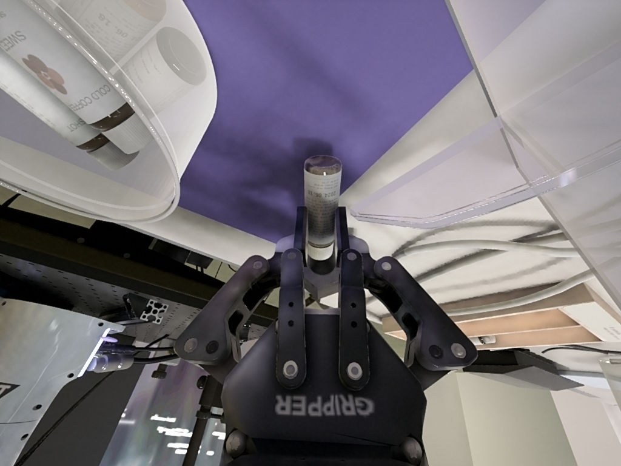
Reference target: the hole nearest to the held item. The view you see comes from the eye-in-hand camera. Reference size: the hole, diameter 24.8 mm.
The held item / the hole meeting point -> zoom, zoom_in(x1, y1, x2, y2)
zoom_in(250, 160, 400, 310)
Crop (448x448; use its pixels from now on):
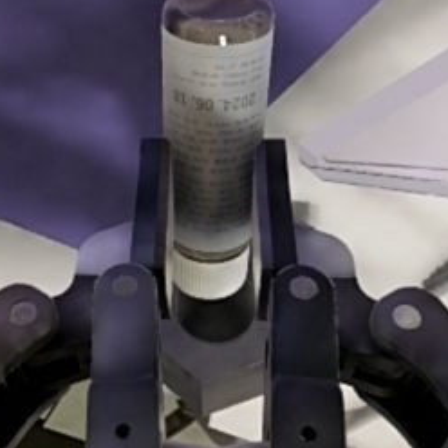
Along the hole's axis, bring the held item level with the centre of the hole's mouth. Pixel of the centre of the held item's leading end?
(209, 305)
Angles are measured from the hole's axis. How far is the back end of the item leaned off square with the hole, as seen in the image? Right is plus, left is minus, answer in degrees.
2°
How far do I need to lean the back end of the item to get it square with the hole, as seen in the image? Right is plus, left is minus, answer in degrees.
-2°
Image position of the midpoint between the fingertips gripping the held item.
(213, 167)
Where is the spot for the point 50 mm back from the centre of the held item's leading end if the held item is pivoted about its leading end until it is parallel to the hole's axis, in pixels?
(206, 160)
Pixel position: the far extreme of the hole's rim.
(214, 269)
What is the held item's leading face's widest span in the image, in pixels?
75 px
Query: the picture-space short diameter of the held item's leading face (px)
52 px
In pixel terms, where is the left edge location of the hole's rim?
(174, 305)
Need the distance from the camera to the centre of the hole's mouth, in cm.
21.2 cm
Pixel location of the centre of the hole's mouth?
(215, 305)
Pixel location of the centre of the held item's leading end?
(208, 273)
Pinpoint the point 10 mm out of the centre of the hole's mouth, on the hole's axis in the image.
(215, 289)
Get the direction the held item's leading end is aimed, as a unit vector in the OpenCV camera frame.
[0.00, 0.78, 0.63]
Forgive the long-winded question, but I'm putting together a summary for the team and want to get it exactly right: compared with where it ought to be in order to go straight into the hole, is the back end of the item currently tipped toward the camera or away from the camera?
Away
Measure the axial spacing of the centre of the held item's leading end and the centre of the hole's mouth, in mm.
20 mm
